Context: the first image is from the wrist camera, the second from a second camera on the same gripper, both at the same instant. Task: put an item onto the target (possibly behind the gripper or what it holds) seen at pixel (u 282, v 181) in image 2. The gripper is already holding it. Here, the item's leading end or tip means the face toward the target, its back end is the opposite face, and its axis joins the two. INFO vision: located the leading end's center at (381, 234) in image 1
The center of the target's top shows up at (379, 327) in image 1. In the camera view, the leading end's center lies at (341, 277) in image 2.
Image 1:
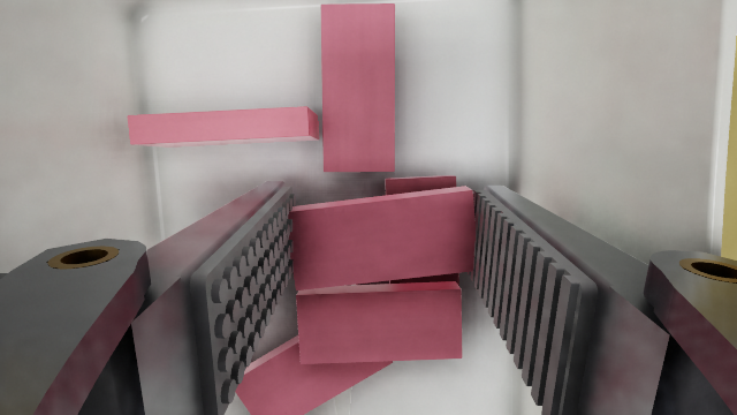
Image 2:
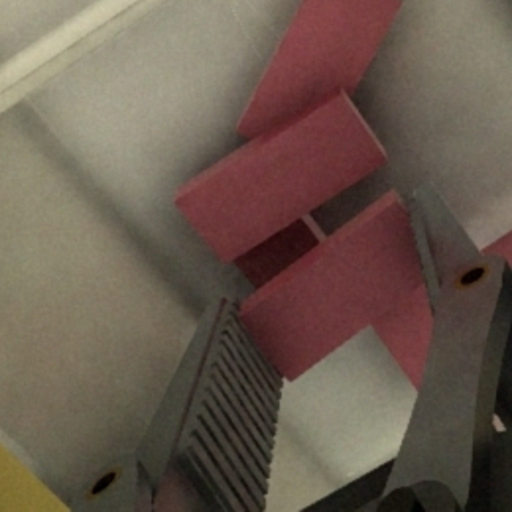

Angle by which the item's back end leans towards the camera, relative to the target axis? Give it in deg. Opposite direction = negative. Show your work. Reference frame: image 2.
Leading end at (341, 277)
10 mm back along its center line: (342, 299)
If it were straight, that would be at (344, 302)
The difference has a component of 3.0 px towards the camera
At about 3.98 px/mm, that's 3.0 / 3.98 = 0.8 mm
Its back end leans asin(0.8 / 10) = 5° that way, so its leading end points away from the camera
Final answer: 5

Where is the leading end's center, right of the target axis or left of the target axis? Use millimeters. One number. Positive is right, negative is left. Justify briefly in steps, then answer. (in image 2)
Leading end at (341, 277), target at (282, 181)
Gap along the axis ≈ 3.8 mm
Pushed straight on, it lands at (340, 268)
Its miss has a component of 53.5 px right
Scale that way ≈ 4.34 px/mm
Offset = 53.5 / 4.34 = 12.3 mm
Final answer: 12.3

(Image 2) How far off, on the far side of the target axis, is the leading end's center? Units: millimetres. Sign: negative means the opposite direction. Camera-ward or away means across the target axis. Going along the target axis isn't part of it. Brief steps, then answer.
Image 2: leading end at (341, 277), target at (282, 181)
Image 1: leading end at (381, 234), target at (379, 327)
Let g be the gap along the axis, d the offset away from image 2's camera, and s the offset to the right in image 2
s ≈ 12.3 mm
In image 2 it looks 21.9 mm out along the axis: 0.43 g + 0.9 d - 0.07 s = 21.9
In image 1 it looks -23.0 mm out along the axis: 0.39 g - 0.79 d - 0.48 s = -23.0
Solving: g = 3.8 mm, d = 23.5 mm
Final answer: 23.5

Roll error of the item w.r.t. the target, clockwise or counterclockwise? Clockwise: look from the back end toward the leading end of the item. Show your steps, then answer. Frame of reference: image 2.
Across its leading end, its midline runs from (264, 334) to (419, 219)
Matched to the target, that would run from (259, 329) to (423, 225)
So it's rolled about 5° counterclockwise
Final answer: counterclockwise

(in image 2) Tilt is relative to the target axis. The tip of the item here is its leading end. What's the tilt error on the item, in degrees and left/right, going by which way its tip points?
2° right

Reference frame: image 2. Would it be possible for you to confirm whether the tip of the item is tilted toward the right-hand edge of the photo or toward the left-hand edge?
It is tilted toward the right-hand edge.

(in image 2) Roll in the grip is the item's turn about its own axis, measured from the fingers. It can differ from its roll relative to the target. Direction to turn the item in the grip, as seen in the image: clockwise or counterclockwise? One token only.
clockwise
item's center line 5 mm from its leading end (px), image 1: (381, 239)
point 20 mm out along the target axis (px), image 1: (381, 362)
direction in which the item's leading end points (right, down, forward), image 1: [0.01, -0.19, 0.98]
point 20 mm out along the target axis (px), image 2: (281, 225)
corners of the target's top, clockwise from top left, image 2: (171, 201), (341, 92), (390, 162), (224, 267)
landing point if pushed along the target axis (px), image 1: (381, 231)

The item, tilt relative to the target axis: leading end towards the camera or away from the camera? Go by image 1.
towards

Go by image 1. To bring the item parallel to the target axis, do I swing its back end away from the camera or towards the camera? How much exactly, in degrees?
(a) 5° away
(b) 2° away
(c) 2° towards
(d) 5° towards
d
